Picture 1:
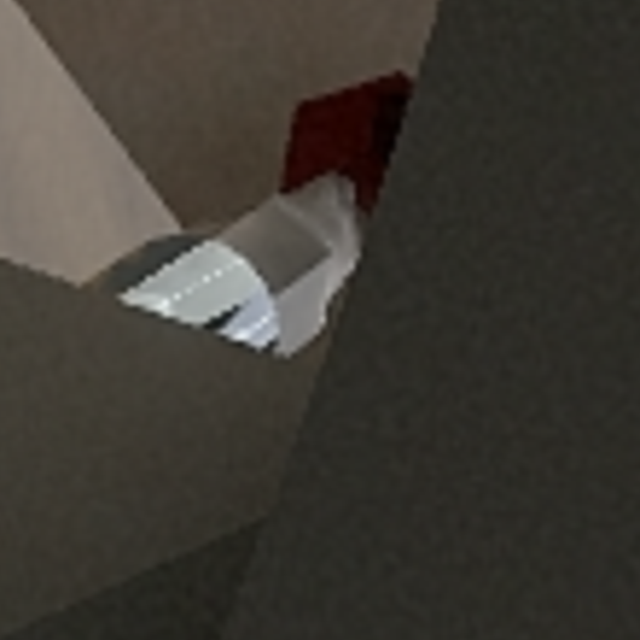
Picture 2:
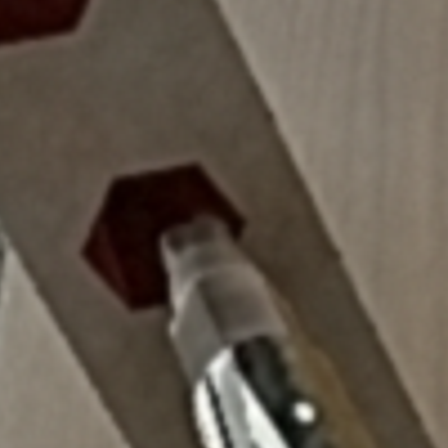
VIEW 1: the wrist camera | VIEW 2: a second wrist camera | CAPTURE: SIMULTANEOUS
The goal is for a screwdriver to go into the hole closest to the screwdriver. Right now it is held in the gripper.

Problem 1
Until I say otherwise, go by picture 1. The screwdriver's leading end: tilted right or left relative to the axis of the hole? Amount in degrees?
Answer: right, 1°
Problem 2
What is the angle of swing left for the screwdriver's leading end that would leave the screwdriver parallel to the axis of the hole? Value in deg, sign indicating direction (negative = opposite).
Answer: 1
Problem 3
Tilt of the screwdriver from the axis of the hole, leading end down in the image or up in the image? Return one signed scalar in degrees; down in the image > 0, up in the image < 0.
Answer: 0
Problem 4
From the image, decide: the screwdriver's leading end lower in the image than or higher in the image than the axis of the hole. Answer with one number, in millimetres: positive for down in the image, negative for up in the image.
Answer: 1.2
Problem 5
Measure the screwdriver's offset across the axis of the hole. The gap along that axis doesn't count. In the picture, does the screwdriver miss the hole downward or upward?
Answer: It misses downward in the picture.
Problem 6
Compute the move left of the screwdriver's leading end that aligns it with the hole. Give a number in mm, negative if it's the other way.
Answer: -1.2
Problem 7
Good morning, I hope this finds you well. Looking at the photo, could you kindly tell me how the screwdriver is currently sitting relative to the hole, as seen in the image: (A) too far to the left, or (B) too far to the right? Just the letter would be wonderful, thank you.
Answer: A
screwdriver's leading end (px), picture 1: (346, 212)
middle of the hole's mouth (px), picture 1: (380, 182)
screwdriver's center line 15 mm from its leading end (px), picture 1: (255, 280)
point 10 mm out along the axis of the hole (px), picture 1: (324, 227)
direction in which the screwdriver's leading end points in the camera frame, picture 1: [0.36, -0.24, 0.90]
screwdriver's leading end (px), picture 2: (189, 233)
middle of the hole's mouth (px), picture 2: (163, 238)
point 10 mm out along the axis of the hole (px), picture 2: (188, 297)
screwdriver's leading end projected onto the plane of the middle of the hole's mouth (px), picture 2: (185, 224)
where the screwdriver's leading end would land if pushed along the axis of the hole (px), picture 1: (355, 205)
